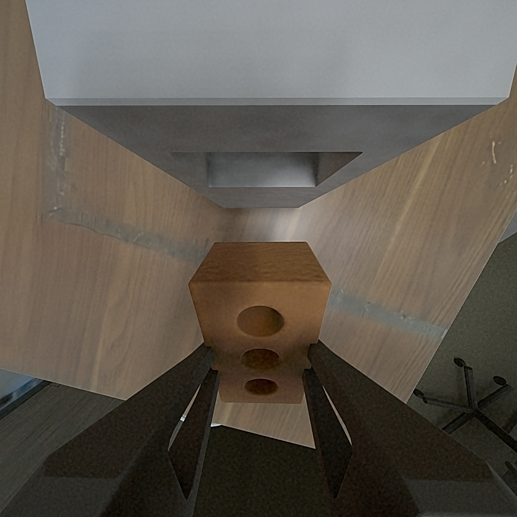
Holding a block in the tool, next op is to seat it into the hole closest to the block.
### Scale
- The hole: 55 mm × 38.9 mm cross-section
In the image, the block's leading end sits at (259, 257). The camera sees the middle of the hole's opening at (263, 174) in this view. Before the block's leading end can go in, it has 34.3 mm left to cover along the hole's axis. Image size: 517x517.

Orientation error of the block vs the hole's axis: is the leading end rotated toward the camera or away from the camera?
Toward
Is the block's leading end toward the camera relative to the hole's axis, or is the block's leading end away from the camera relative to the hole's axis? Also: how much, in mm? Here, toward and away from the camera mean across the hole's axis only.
5.6 mm away
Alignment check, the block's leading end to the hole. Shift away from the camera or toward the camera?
Toward
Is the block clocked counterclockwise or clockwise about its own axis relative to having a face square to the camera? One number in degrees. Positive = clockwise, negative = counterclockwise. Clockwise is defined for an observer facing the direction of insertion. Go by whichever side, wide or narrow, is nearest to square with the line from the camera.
-1.2
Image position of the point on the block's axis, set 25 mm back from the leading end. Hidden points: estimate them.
(260, 297)
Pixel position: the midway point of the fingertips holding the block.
(260, 332)
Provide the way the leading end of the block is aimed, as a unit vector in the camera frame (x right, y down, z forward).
[-0.02, -0.87, -0.49]
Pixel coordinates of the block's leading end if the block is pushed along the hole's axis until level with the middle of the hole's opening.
(259, 178)
